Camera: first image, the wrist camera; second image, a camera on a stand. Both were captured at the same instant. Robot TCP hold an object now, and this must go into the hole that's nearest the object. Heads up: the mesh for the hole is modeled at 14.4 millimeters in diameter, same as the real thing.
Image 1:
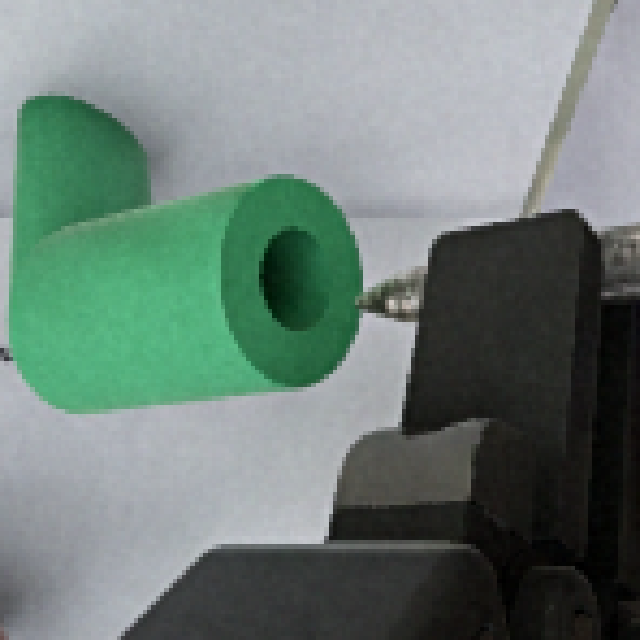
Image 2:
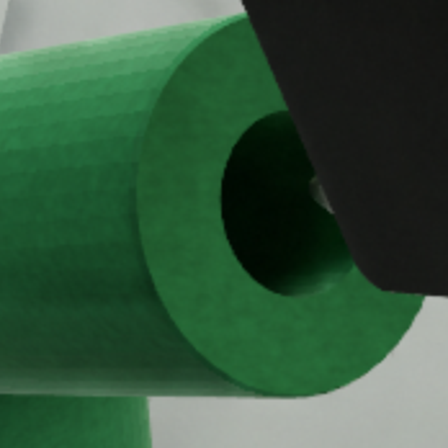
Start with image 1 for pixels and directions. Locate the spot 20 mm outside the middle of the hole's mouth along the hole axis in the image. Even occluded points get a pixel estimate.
[407, 258]

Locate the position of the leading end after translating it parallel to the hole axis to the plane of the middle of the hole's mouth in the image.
[309, 311]

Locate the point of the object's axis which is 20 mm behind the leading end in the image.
[482, 285]

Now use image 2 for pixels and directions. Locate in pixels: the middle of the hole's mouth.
[297, 203]

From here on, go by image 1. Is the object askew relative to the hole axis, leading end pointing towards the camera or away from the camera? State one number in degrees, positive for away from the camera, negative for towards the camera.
-5

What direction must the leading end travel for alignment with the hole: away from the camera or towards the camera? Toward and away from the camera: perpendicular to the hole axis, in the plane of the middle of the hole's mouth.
Towards

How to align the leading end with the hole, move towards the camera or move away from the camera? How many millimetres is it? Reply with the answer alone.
1.7 mm towards

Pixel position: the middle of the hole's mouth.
[296, 278]

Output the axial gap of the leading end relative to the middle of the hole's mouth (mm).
8.9

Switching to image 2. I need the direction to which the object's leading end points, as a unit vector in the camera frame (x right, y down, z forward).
[-0.63, -0.10, 0.77]

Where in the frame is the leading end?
[315, 188]

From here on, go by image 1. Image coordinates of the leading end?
[356, 303]

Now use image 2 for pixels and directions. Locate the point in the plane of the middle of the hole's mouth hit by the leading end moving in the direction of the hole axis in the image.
[243, 194]

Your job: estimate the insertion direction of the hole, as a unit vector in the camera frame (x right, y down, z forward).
[-0.67, -0.02, 0.74]
